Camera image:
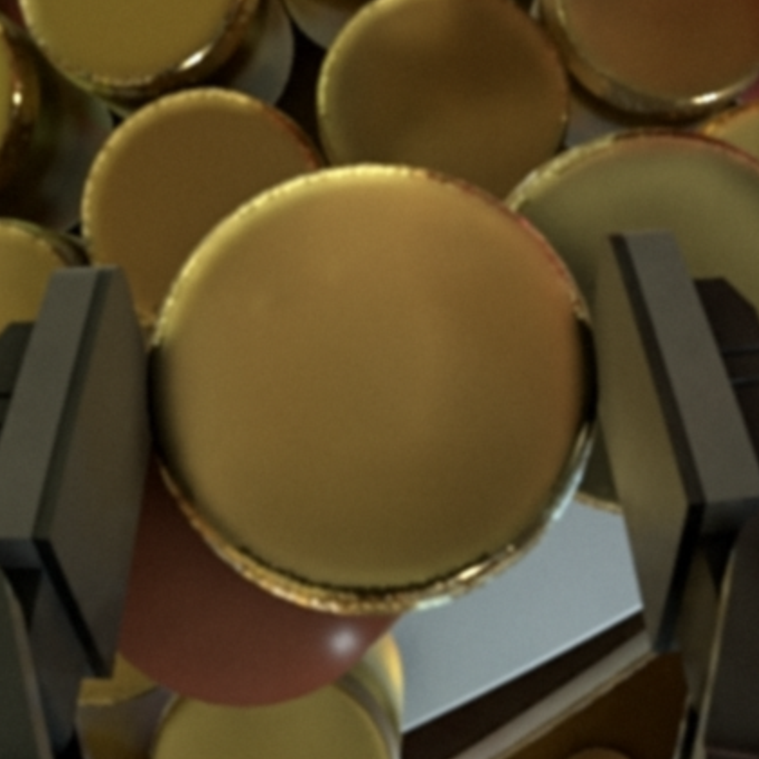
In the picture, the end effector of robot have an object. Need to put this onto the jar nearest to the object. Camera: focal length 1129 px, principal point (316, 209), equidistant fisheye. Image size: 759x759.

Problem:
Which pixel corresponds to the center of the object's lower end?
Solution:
(373, 393)

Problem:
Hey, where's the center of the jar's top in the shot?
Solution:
(234, 549)

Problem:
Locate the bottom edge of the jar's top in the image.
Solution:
(235, 709)

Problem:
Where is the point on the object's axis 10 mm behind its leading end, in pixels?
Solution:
(370, 371)

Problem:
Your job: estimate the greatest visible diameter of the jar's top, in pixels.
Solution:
337

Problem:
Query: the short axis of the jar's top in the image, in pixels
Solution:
315

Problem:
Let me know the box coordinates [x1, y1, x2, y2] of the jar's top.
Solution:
[73, 383, 402, 707]

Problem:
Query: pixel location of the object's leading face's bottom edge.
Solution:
(370, 615)

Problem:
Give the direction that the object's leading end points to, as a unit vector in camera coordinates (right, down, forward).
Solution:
[0.09, 0.39, 0.92]

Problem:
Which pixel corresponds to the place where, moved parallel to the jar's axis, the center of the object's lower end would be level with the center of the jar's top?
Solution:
(377, 388)

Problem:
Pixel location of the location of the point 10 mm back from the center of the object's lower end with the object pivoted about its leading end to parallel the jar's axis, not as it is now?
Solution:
(369, 398)

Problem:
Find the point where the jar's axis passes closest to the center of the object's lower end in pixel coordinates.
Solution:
(218, 566)

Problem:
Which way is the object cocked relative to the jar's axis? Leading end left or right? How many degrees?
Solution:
0 degrees

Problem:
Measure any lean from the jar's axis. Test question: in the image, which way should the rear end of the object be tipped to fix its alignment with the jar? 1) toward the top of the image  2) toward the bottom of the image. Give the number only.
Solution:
2

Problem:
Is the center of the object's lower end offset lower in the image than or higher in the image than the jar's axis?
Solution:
higher

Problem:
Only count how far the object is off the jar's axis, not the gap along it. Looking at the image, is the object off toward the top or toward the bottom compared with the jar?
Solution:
It's off toward the top of the image.
